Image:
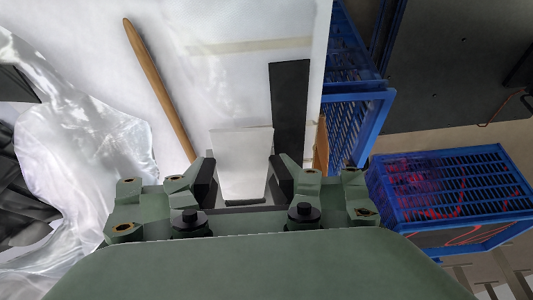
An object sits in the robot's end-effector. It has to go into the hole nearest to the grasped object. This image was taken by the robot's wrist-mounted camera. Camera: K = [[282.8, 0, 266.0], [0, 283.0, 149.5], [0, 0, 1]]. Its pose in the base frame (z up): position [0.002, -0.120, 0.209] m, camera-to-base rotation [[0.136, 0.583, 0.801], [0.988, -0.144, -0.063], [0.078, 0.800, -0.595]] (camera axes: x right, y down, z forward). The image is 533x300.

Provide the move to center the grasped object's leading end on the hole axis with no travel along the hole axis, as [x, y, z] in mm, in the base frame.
[0.6, 1.1, 2.4]
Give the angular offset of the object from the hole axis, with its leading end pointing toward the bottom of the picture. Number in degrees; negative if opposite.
5.5
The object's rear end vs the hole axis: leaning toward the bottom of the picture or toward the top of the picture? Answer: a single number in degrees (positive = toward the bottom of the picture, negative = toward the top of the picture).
-5.5
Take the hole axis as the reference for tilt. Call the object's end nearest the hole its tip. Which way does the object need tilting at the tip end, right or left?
Right
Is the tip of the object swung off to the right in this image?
No.
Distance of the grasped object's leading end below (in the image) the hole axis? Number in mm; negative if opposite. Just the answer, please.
-2.3
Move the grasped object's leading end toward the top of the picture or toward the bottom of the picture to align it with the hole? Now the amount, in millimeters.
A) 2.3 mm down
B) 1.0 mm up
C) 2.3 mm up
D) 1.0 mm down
A
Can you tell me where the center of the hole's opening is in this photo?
[245, 201]
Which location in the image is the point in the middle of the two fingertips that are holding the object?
[242, 171]
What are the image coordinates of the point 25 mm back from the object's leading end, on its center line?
[243, 187]
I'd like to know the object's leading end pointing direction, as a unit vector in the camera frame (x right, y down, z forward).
[-0.06, 0.48, 0.88]
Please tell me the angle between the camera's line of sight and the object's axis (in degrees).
18.9
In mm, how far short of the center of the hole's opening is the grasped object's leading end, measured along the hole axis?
Unclear when looking along the axis: roughly 0 to 14 mm. A side view would settle it.
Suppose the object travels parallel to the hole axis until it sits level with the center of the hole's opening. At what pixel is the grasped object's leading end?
[244, 198]
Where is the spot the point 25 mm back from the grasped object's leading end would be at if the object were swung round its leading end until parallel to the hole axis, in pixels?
[239, 190]
